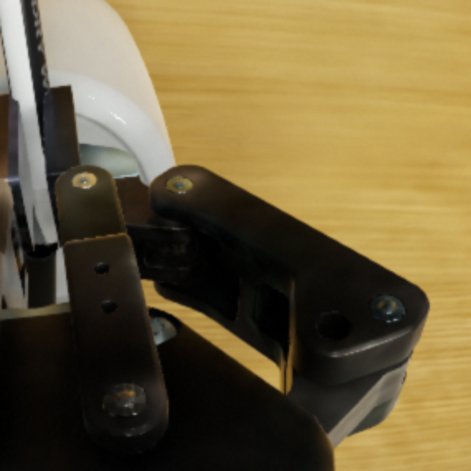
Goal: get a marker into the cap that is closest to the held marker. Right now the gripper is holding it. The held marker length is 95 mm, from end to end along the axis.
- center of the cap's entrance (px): (39, 251)
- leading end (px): (54, 253)
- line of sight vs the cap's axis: 58°
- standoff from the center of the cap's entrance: 3.9 mm
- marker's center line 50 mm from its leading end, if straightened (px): (52, 76)
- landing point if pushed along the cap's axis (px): (54, 265)
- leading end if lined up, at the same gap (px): (38, 239)
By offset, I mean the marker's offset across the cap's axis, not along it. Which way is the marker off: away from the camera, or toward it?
toward
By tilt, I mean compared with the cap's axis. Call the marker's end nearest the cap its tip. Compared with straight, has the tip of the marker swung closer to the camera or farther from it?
closer
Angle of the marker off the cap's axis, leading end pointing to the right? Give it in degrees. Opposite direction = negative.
7
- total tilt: 8°
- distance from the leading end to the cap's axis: 8.5 mm
